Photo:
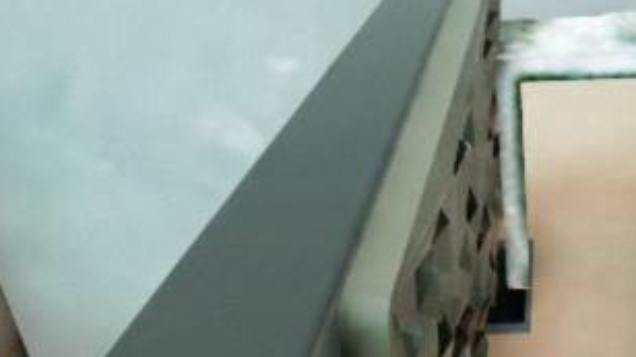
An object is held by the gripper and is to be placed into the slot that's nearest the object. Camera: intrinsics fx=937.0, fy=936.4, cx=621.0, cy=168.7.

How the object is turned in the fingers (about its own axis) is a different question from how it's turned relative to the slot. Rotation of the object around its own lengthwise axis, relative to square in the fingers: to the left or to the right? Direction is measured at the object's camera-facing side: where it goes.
right

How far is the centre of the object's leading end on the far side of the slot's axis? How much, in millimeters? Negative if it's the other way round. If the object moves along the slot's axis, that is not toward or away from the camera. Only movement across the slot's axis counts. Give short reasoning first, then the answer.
Leading end at [518, 269], slot at [501, 283]
Gap along the axis ≈ 1.4 mm
Pushed straight in, it lands at [518, 281]
Its miss has a component of 0.6 px further from the camera
Scale that way ≈ 6.48 px/mm
Offset = 0.6 / 6.48 = 0.1 mm
Final answer: 0.1

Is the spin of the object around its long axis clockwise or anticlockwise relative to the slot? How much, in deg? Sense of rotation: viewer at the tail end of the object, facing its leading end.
anticlockwise, 3°

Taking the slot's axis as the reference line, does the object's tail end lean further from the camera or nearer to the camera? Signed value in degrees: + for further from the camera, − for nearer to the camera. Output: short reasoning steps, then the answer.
If it were straight, the object would be seen about 55° from end-on
It's seen about 55° from end-on
Its tail end leans 55 - 55 = 0°
Final answer: 0

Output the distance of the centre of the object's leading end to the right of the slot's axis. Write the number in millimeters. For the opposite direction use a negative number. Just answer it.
1.6

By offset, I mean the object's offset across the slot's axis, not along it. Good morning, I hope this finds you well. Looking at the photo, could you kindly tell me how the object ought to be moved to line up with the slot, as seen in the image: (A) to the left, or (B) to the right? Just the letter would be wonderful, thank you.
A

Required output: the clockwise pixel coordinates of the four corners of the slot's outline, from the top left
[480, 248], [527, 246], [524, 322], [471, 324]

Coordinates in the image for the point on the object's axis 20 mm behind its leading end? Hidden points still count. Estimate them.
[507, 63]

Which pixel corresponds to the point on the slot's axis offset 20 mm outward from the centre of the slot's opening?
[489, 81]

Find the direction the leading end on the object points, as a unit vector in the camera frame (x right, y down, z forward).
[-0.01, 0.88, 0.48]

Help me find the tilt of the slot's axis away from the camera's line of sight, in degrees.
54°

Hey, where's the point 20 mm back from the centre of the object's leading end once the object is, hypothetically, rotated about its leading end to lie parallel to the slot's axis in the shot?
[508, 63]
